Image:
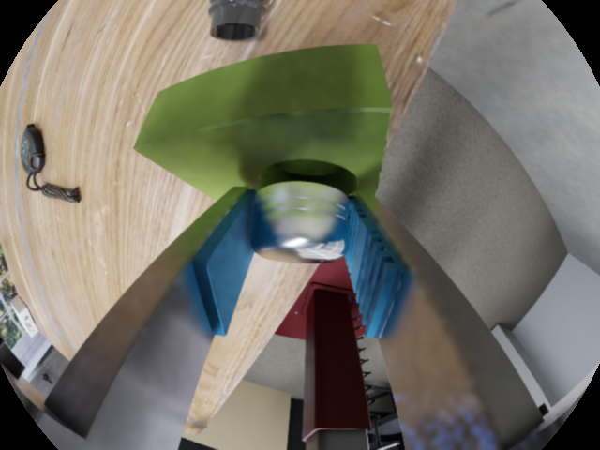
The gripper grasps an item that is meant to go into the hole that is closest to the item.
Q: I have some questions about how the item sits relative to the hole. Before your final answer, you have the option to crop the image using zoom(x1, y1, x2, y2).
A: zoom(210, 130, 390, 310)
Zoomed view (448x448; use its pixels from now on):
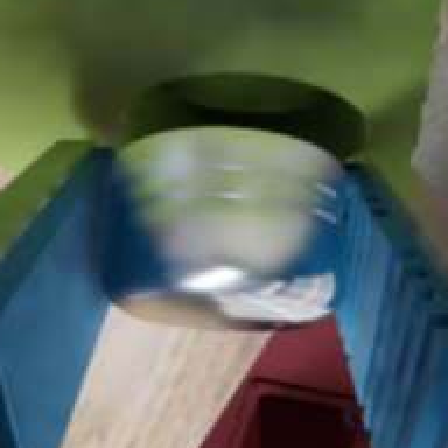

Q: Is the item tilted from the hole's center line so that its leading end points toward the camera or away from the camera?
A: Away

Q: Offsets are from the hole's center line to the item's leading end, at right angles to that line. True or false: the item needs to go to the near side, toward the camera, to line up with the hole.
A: False

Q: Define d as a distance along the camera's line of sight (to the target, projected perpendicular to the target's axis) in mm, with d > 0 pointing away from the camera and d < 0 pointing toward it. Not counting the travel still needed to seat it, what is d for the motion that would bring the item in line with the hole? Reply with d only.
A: 3

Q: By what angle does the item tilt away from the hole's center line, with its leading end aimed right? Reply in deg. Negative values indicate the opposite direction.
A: -1

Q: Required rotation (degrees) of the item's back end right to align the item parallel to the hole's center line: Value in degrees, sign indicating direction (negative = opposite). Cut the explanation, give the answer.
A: -1

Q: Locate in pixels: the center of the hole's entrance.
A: (245, 133)

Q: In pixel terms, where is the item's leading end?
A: (229, 180)

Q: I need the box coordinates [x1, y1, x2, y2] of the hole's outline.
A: [121, 72, 369, 174]

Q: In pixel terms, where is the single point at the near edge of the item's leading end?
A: (230, 127)

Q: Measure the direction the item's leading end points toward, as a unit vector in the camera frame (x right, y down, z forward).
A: [0.05, -0.96, 0.27]

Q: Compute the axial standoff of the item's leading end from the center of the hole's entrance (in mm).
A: 9

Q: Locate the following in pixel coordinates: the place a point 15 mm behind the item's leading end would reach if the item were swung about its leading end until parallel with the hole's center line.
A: (221, 283)

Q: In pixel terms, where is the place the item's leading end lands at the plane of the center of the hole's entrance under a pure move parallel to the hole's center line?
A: (232, 123)

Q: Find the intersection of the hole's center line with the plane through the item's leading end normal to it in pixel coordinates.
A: (241, 188)
